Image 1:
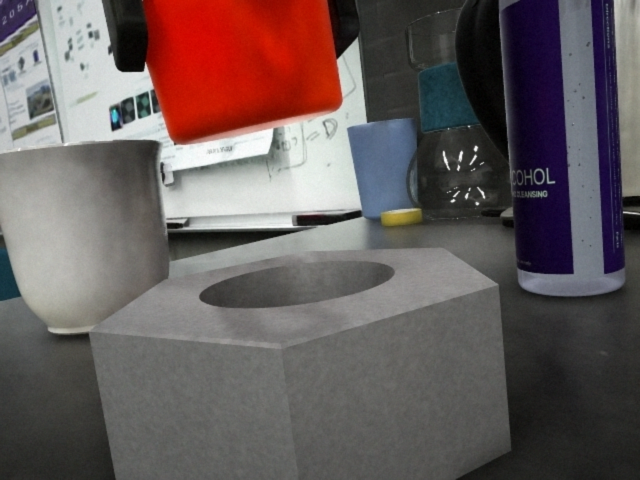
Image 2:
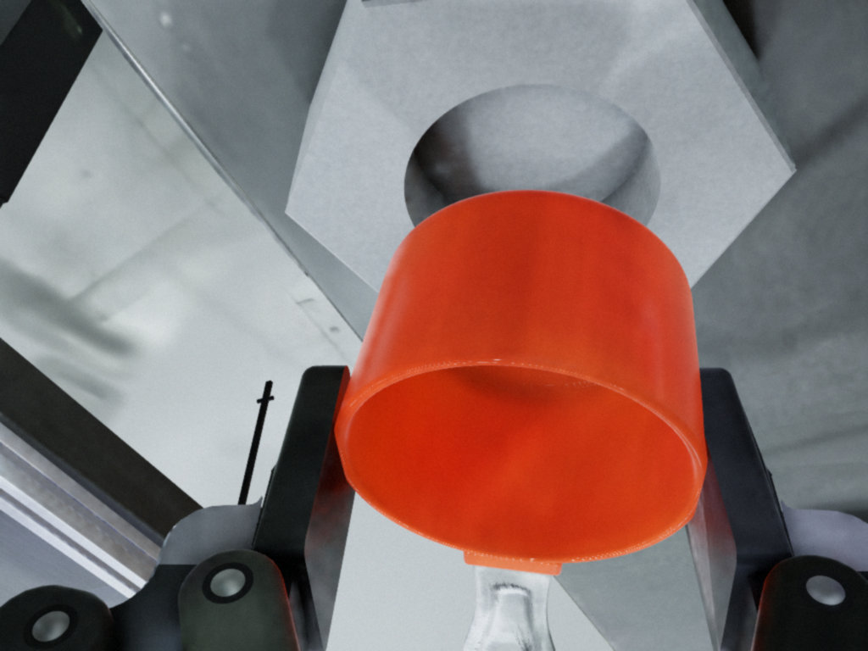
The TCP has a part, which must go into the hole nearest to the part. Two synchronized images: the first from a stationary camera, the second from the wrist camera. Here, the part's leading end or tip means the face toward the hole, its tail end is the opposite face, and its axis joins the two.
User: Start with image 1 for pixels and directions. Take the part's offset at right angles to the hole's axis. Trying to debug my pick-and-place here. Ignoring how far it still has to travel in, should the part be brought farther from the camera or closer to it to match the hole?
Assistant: Closer

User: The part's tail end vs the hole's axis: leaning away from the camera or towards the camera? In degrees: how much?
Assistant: Towards, 3°

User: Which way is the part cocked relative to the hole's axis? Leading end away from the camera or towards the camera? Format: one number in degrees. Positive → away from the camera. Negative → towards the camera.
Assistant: +3

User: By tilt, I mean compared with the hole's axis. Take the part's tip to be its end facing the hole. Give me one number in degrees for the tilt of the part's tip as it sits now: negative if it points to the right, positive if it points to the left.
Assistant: -6°

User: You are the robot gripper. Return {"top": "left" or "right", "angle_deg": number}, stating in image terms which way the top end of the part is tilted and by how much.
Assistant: {"top": "left", "angle_deg": 6}

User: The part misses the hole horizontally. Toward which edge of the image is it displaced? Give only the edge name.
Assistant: left

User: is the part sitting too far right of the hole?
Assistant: no
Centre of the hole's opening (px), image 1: (297, 280)
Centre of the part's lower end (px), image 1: (259, 128)
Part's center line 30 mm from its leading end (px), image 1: (234, 21)
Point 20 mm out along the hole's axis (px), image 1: (288, 209)
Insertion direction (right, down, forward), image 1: [0.12, 0.98, 0.13]
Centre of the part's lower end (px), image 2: (535, 297)
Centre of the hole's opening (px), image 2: (530, 193)
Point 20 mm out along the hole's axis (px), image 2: (533, 259)
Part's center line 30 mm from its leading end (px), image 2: (518, 446)
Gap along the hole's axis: 43.6 mm
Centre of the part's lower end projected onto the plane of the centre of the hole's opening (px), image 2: (529, 140)
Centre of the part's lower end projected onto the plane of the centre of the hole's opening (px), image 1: (278, 274)
